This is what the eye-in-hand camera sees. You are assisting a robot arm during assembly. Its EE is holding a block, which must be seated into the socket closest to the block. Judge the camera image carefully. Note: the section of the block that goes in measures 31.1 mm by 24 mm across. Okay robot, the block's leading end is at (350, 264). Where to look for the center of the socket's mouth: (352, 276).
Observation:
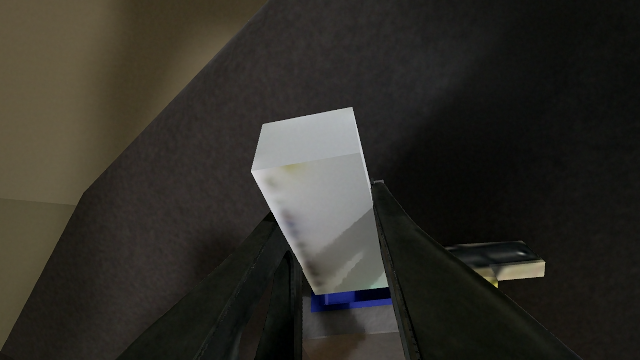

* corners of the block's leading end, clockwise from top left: (315, 245), (382, 236), (392, 286), (315, 295)
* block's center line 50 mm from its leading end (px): (328, 176)
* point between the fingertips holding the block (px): (332, 203)
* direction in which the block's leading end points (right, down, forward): [0.21, 0.73, 0.65]
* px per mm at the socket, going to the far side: 1.9
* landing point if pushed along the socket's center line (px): (355, 283)
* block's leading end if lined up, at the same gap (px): (347, 256)
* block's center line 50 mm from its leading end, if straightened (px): (326, 173)

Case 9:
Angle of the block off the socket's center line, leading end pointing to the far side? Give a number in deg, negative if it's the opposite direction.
+2

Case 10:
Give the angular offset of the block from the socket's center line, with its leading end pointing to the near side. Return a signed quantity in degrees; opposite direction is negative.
-2

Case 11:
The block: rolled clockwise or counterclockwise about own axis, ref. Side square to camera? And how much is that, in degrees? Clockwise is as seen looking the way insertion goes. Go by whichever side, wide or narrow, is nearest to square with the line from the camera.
clockwise, 8°

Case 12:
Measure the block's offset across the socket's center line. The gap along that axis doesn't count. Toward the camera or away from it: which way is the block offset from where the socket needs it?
Toward

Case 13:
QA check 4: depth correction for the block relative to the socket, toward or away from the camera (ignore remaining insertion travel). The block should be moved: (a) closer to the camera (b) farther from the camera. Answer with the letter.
b
